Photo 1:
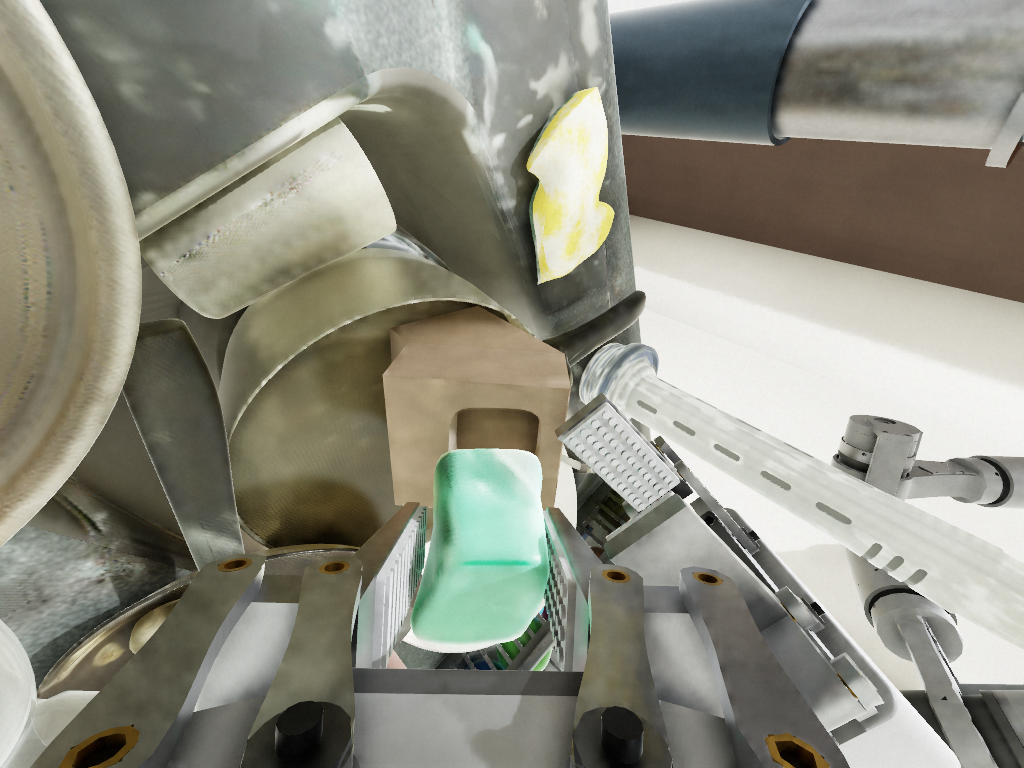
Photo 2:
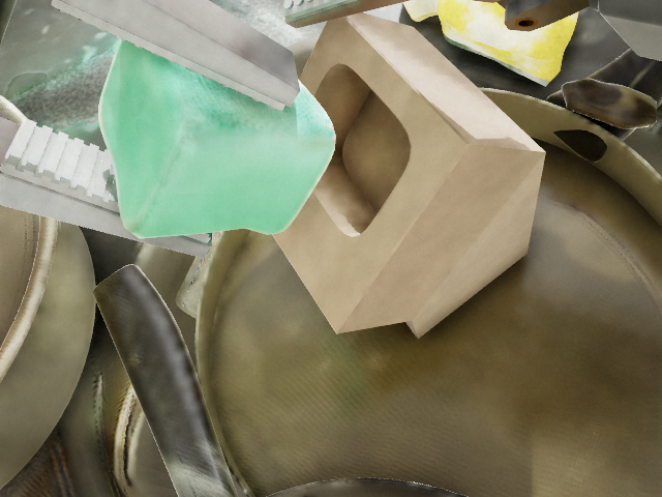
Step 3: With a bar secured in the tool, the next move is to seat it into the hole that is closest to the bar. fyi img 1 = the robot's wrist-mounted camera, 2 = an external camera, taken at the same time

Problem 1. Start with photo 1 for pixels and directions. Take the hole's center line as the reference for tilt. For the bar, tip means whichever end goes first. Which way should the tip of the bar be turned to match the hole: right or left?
Right
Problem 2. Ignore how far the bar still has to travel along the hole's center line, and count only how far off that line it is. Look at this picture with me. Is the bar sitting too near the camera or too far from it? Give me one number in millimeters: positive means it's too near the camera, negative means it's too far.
+1.7 mm
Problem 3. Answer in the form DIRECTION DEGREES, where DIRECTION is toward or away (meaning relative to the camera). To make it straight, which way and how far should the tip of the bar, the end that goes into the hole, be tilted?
away 3
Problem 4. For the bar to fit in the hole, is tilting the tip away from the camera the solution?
Yes
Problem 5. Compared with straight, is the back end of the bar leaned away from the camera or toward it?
Away from the camera
